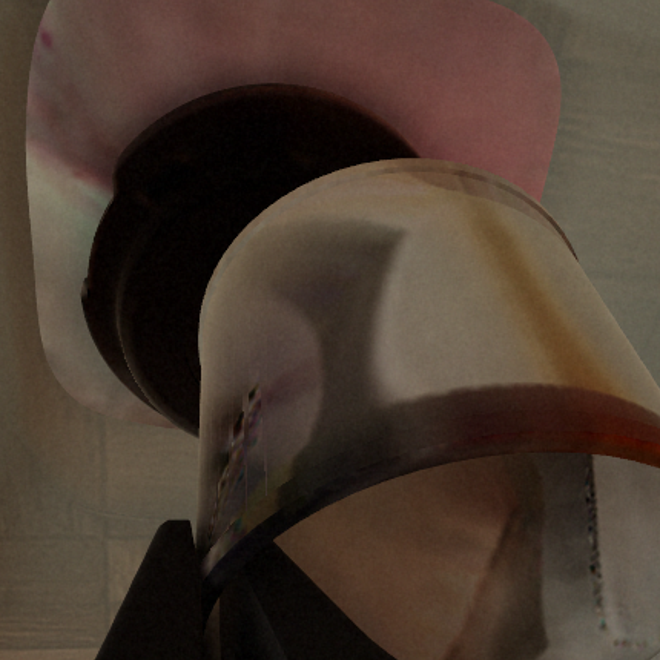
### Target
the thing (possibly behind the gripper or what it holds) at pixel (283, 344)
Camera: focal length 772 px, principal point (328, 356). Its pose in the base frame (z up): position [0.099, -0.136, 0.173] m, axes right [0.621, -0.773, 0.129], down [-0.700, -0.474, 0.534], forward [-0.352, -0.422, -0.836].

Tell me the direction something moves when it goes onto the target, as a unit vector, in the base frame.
[0.00, 0.00, -1.00]

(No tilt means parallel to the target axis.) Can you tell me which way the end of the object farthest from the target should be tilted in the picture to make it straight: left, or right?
Right

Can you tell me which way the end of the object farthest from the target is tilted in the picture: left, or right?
Left

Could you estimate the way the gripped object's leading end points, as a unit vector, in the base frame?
[0.11, 0.06, -0.99]

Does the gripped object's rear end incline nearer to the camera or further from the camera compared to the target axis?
further

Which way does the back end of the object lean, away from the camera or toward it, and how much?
Away from the camera, 6 degrees.

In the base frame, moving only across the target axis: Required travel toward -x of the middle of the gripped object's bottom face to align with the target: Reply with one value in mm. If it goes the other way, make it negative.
23

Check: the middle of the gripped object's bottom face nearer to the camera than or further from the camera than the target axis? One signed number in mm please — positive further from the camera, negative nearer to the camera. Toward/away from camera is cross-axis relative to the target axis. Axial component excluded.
-12

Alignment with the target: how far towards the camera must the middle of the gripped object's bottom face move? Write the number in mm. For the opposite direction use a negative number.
-12
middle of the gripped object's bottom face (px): (391, 336)
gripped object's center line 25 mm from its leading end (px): (420, 445)
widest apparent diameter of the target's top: 232 px
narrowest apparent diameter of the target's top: 197 px
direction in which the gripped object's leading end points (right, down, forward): [-0.10, -0.63, 0.77]
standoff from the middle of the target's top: 26 mm
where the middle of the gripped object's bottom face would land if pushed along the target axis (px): (365, 267)
